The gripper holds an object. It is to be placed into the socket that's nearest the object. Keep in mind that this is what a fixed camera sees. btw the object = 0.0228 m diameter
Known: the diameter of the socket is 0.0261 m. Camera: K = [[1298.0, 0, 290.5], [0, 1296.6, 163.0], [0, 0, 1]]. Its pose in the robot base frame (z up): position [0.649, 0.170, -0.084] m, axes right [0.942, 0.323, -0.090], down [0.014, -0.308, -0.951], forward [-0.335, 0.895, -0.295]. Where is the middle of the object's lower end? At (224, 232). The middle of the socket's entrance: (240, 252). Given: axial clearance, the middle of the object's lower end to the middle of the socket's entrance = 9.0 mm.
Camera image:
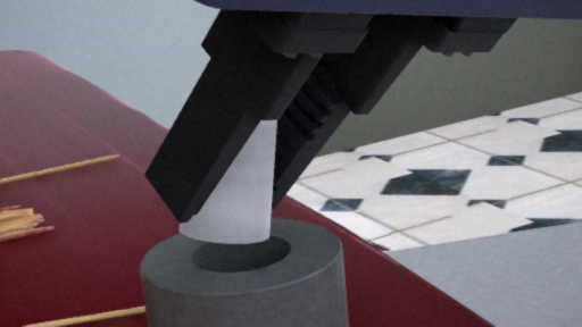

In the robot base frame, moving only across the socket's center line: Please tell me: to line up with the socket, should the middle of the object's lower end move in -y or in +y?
+y

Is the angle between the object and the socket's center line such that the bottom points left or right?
Left

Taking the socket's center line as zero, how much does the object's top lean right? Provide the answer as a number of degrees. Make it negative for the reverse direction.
11

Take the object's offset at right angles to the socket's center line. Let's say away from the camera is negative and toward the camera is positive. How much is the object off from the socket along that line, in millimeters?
+8.6 mm

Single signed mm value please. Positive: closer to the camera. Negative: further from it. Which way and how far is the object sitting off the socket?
8.6

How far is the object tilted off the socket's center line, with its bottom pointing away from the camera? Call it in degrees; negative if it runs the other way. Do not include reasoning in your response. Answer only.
-7

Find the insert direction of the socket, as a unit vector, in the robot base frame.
[0.00, 0.00, -1.00]

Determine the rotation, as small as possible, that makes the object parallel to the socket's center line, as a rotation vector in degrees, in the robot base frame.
[10, -7, 0]

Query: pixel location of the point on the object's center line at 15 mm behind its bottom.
(229, 172)

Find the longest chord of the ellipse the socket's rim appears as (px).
101 px

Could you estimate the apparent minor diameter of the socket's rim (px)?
36 px

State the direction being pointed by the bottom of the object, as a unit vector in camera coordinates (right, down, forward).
[-0.09, 0.98, 0.17]

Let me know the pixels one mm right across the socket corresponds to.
3.9

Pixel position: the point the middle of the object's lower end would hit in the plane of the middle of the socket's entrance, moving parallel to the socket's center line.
(228, 266)

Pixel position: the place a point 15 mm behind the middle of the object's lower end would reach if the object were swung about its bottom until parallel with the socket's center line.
(217, 174)
